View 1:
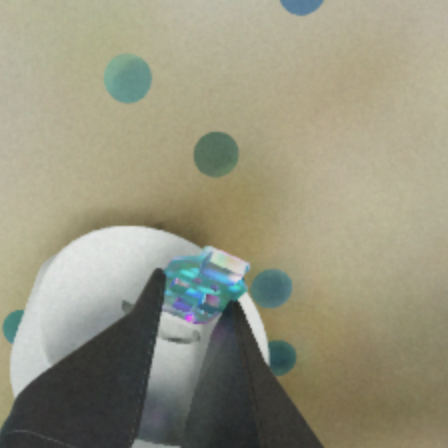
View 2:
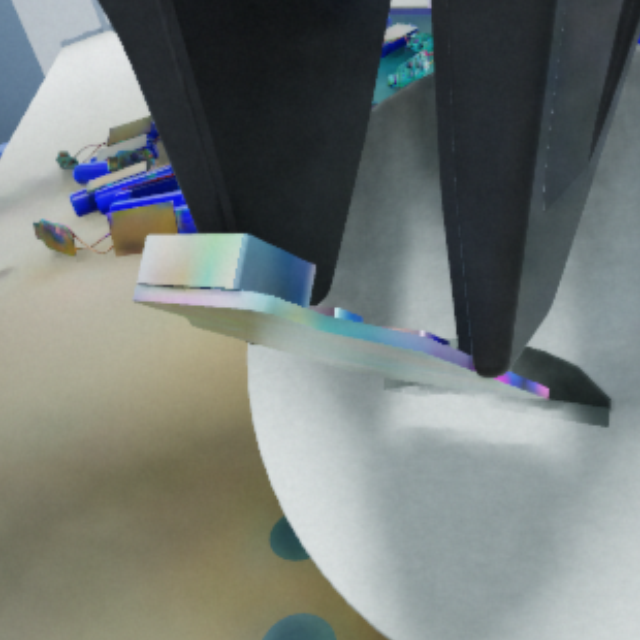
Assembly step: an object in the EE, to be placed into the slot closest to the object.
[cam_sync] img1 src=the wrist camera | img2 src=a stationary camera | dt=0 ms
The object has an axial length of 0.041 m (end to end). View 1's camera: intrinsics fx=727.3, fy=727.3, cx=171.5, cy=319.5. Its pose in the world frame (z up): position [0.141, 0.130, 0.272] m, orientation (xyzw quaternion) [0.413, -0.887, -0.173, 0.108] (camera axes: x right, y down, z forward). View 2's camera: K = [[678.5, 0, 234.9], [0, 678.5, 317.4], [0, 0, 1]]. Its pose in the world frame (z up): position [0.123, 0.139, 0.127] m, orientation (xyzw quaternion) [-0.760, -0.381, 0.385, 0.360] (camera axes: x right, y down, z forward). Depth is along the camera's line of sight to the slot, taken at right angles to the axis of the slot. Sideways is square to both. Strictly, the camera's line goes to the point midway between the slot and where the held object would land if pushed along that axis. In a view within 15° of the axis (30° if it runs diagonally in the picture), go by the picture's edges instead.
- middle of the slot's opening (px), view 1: [160, 326]
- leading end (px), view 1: [171, 314]
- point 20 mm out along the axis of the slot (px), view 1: [188, 290]
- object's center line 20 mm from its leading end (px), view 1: [197, 288]
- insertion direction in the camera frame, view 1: [-0.39, 0.49, 0.78]
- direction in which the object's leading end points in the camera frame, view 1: [-0.34, 0.32, 0.88]
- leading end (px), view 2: [454, 379]
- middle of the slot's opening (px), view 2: [485, 373]
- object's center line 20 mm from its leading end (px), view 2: [356, 346]
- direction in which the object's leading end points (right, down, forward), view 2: [0.64, 0.20, 0.74]
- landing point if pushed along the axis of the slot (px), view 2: [482, 375]
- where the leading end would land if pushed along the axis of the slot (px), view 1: [161, 326]
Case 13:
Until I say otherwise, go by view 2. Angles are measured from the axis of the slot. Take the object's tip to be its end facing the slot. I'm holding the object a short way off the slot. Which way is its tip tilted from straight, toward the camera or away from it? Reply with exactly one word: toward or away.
away
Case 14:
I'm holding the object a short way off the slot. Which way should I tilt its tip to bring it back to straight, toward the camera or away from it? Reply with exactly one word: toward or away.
toward
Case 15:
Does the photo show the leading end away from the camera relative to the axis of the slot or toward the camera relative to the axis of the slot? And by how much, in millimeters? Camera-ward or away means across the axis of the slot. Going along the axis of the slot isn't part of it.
0 mm
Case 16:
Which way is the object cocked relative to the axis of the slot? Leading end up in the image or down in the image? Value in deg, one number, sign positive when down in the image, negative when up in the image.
+11
